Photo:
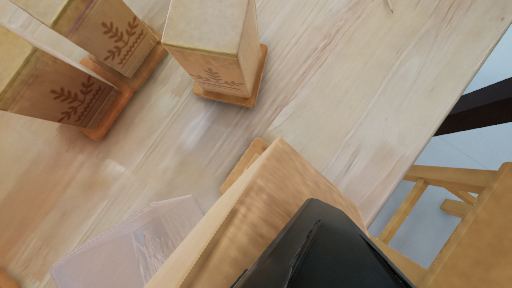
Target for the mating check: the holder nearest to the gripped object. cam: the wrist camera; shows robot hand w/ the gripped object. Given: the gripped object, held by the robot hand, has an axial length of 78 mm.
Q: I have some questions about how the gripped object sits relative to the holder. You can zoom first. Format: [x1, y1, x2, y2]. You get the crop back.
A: [190, 78, 400, 288]
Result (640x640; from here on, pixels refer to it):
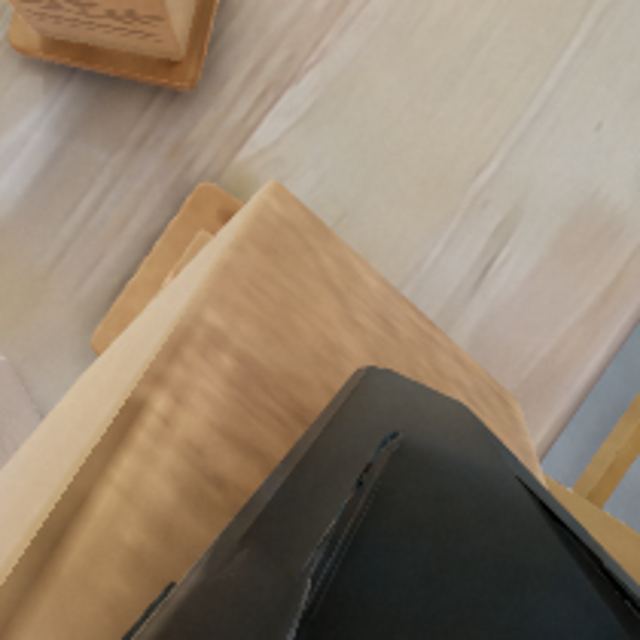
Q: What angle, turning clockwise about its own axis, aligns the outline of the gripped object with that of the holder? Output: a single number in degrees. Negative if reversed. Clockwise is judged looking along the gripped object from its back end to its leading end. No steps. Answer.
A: -8.8
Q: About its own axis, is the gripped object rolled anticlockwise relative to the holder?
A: no
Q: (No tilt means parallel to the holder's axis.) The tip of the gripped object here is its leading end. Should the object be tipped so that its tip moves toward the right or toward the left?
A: Its tip should move toward the left.
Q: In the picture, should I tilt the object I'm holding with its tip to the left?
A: Yes
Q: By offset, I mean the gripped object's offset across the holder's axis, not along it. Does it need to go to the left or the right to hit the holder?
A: left
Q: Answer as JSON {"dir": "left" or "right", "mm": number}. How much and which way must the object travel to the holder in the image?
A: {"dir": "left", "mm": 10.4}
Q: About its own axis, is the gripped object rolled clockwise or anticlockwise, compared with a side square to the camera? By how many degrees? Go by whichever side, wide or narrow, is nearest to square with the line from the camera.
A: clockwise, 29.1°
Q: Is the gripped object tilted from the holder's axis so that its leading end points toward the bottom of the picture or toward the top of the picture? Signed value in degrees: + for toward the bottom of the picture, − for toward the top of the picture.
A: -19.2
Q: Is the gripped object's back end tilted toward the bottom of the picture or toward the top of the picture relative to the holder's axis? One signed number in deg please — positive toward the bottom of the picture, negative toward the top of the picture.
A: 19.2
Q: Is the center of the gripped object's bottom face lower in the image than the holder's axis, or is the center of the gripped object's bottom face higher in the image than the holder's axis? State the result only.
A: lower
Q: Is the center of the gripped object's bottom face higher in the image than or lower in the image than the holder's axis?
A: lower
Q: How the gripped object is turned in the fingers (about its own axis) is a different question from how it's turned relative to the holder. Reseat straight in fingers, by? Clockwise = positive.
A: -7.5°
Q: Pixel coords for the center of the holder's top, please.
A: x=220, y=338
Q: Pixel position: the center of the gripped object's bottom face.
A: x=284, y=390
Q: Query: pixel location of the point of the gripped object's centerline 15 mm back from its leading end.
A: x=267, y=452
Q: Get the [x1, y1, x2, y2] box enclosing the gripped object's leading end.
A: [78, 173, 522, 579]
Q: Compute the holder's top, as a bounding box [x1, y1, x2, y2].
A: [108, 225, 333, 454]
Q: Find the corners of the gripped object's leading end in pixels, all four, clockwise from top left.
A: x=272, y=173, x=522, y=402, x=294, y=579, x=78, y=379
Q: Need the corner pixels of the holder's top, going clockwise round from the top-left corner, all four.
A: x=201, y=225, x=333, y=317, x=239, y=454, x=108, y=358
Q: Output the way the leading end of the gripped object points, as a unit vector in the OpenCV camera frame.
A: [0.23, -0.24, 0.94]
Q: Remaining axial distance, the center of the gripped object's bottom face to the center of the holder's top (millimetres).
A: Hard to tell when looking along the axis: probably 34 to 50 mm. A look from the side would help.
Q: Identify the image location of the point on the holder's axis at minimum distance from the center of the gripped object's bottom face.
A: x=207, y=366
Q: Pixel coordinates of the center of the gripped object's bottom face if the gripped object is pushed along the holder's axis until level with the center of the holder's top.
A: x=274, y=354
